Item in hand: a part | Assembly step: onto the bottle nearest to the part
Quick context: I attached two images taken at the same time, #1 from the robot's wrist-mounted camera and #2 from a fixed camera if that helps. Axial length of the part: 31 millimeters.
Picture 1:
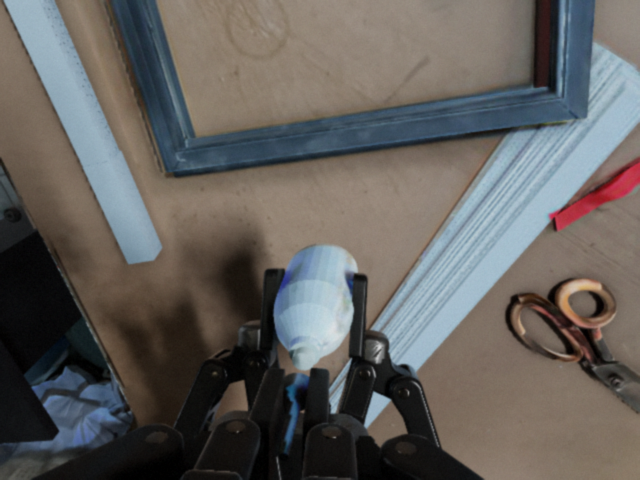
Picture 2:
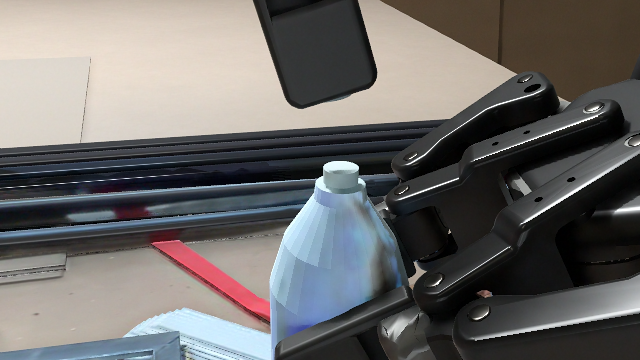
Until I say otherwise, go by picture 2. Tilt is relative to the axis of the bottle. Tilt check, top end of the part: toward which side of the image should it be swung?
Right

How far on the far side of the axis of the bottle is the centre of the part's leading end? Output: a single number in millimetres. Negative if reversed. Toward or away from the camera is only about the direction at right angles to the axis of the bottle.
0.6

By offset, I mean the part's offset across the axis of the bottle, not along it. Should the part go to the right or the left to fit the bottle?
It should go to the right.

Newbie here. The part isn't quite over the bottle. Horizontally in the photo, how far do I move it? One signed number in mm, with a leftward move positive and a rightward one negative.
-4.4 mm
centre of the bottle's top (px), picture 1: [303, 361]
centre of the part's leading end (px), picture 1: [297, 388]
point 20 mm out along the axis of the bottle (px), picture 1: [294, 399]
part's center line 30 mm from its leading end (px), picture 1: [283, 452]
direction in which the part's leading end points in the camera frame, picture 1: [0.09, -0.32, 0.94]
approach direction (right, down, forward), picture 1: [0.12, -0.44, 0.89]
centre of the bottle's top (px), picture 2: [341, 167]
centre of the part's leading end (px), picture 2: [325, 95]
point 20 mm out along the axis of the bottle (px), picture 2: [343, 90]
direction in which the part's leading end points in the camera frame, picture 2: [0.11, 0.92, 0.37]
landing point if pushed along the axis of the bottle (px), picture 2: [323, 166]
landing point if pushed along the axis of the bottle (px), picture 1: [305, 353]
